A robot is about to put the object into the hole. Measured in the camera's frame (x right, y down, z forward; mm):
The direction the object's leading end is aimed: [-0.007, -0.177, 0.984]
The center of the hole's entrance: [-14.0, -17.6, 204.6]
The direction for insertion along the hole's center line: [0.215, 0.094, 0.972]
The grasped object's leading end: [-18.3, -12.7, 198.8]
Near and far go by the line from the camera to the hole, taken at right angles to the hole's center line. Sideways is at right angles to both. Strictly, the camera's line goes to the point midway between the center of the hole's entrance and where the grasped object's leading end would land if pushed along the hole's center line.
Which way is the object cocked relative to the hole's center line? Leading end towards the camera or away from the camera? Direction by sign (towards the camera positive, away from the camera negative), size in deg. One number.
-19
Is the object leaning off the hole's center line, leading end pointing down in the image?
no
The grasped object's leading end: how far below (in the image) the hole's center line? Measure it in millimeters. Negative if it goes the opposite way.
+6.2
